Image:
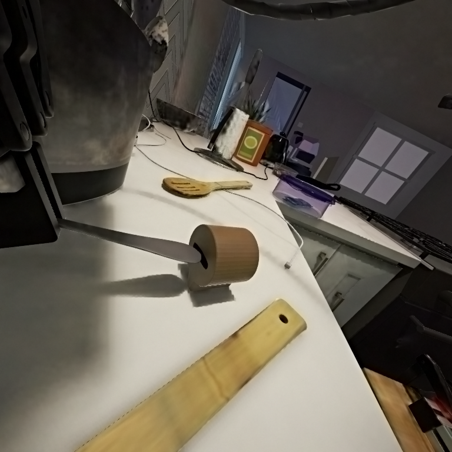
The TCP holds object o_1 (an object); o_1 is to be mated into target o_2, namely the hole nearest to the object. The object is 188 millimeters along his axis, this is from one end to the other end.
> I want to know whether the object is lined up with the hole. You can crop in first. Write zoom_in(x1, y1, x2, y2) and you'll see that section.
zoom_in(30, 140, 220, 330)
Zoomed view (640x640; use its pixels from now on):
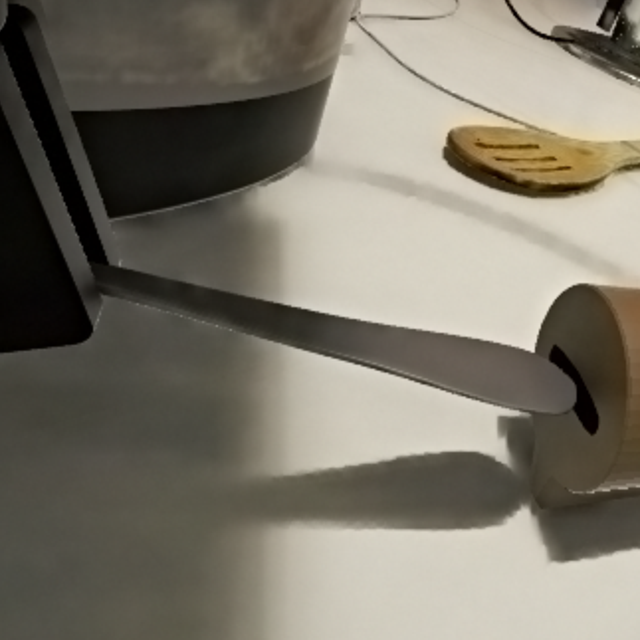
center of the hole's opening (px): (572, 386)
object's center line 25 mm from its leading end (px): (465, 365)

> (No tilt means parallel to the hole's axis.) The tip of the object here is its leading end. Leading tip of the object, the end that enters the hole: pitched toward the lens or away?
Away

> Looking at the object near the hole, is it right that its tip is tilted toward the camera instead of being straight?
No
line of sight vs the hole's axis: 62°
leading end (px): (572, 387)

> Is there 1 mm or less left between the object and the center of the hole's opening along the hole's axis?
yes

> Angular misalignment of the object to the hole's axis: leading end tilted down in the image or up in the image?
down
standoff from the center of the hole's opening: 0.3 mm
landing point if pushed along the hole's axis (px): (573, 387)
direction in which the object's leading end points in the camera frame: [0.73, 0.26, 0.63]
